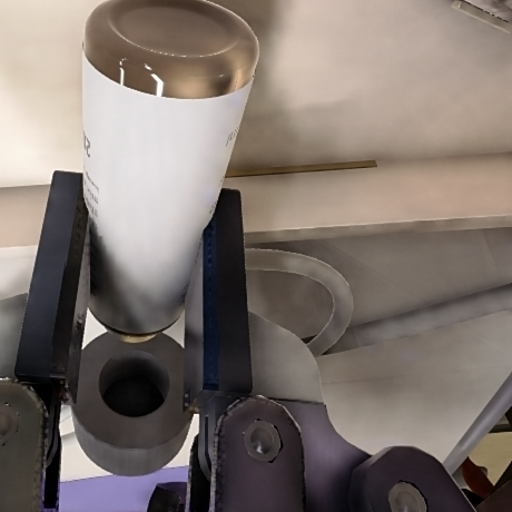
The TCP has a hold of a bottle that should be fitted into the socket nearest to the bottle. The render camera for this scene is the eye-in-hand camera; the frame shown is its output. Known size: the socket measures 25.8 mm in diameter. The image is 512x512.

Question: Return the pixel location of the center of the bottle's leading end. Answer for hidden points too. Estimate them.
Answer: [133, 313]
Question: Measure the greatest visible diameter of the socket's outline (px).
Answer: 71
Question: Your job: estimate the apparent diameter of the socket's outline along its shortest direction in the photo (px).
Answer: 67
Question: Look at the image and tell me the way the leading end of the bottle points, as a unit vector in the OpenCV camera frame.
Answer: [-0.11, 0.65, 0.75]
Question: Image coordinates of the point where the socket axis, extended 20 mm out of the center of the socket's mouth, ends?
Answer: [135, 355]
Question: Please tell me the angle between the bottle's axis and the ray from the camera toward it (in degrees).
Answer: 33
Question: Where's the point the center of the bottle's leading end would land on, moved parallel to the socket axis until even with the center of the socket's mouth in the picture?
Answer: [128, 412]
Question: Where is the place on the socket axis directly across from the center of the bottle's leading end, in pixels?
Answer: [140, 277]
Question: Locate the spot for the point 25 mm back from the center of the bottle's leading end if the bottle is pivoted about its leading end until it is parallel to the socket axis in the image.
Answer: [136, 245]
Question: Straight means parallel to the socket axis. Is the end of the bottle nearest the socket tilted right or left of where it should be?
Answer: left
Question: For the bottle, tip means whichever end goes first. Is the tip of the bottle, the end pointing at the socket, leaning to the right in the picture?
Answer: No
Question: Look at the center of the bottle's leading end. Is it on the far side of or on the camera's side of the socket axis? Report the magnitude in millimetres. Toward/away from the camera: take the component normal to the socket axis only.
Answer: 11.3 mm to the camera's side
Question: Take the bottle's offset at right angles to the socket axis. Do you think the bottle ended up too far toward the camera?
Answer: Yes
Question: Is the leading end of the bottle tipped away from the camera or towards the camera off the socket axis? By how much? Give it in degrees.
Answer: 1° away
